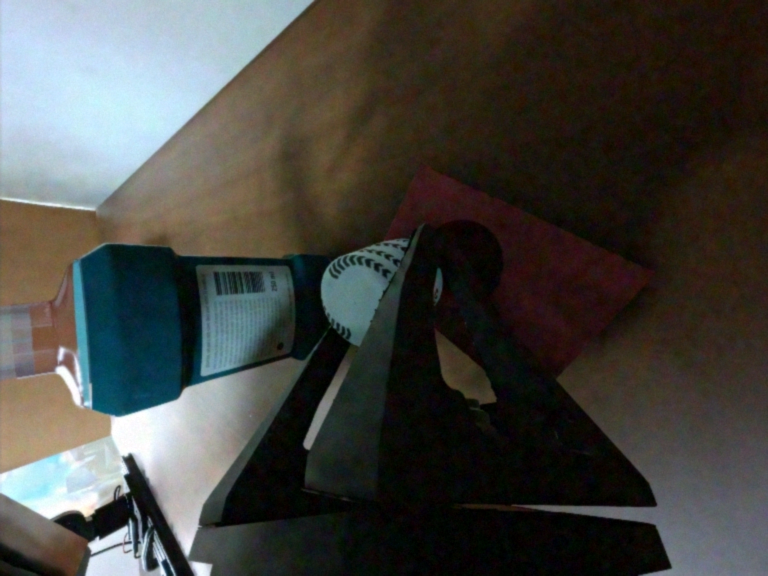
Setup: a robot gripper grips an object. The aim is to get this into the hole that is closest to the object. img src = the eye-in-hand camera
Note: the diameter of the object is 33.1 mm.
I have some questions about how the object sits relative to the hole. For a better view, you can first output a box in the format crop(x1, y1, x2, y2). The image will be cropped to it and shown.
crop(280, 60, 580, 360)
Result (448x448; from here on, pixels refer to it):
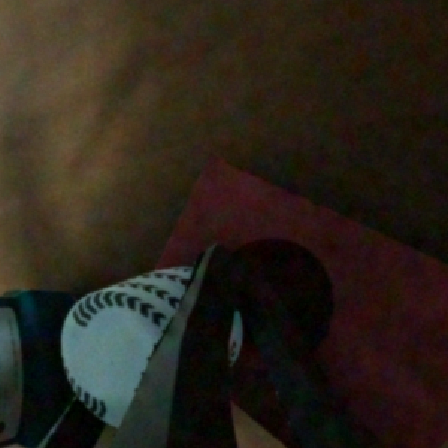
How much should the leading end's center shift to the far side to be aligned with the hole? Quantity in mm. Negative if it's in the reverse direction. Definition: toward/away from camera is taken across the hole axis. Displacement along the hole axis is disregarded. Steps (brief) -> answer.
Leading end at (188, 325), hole at (264, 304)
Gap along the axis ≈ 7.0 mm
Pushed straight in, it lands at (201, 324)
Its miss has a component of 62.5 px to the far side
Scale that way ≈ 3.29 px/mm
Offset = 62.5 / 3.29 = 19.0 mm
So: -19.0
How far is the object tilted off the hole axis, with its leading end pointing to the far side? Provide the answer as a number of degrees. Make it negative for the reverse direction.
+4
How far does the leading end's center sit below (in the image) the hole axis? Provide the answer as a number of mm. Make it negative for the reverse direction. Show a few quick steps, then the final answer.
Leading end at (188, 325), hole at (264, 304)
Gap along the axis ≈ 7.0 mm
Pushed straight in, it lands at (201, 324)
Its miss has a component of 19.3 px toward the bottom of the picture
Scale that way ≈ 3.66 px/mm
Offset = 19.3 / 3.66 = 5.3 mm
So: +5.3
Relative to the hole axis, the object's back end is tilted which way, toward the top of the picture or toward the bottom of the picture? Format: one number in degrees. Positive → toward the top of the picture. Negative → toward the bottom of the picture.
-13
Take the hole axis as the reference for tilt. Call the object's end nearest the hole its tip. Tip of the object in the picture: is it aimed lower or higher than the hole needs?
higher
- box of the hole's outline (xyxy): [207, 238, 333, 369]
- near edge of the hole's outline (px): (333, 303)
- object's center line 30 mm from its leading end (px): (122, 359)
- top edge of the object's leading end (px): (181, 266)
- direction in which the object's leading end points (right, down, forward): [0.54, -0.27, 0.80]
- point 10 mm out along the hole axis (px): (247, 304)
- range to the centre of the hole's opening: 11.0 cm
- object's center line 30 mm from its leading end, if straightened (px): (111, 328)
